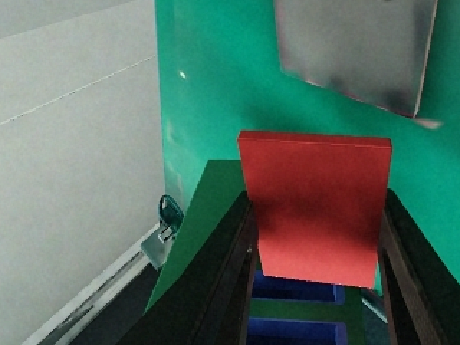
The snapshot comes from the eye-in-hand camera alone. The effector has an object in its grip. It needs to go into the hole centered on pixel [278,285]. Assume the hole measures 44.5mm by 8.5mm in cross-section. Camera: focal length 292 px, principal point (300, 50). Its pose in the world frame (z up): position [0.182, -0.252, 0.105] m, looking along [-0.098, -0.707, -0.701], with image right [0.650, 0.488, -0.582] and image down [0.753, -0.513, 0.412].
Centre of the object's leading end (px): (317, 276)
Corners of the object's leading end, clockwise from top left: (265, 264), (373, 276), (374, 289), (263, 276)
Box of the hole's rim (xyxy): [220, 270, 336, 302]
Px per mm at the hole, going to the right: 2.6
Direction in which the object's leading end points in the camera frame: [0.05, 0.88, 0.46]
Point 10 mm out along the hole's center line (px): (276, 272)
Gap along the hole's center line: 11.1 mm
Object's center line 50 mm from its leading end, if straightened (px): (315, 187)
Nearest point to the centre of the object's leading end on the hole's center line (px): (276, 270)
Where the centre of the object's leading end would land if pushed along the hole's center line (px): (318, 290)
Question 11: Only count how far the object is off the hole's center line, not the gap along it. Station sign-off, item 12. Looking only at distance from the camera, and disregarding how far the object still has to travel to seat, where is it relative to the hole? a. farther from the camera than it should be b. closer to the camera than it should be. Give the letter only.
b
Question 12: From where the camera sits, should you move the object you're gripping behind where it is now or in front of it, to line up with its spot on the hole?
Behind
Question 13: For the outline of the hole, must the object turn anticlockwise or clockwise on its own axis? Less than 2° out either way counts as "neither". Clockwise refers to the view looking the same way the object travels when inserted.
Anticlockwise
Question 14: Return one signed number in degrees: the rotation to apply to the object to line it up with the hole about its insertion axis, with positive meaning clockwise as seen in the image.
-4
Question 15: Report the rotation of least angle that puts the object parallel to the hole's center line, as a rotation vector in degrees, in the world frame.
[0, 0, -1]
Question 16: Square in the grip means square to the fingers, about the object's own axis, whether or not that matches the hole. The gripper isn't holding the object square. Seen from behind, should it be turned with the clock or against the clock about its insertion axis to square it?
It should be turned against the clock.
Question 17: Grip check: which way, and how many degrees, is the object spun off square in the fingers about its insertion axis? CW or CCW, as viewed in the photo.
CW 5°
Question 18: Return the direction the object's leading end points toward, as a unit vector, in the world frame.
[0.65, -0.76, 0.01]
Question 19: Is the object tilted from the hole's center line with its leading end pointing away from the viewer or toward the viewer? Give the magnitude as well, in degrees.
Toward, 1°
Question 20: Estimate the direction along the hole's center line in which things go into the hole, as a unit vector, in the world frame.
[0.64, -0.77, 0.00]
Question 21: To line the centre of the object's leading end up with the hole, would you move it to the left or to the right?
Left
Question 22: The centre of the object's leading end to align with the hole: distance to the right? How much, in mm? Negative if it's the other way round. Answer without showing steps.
-15.0
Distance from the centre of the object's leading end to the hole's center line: 15.4 mm
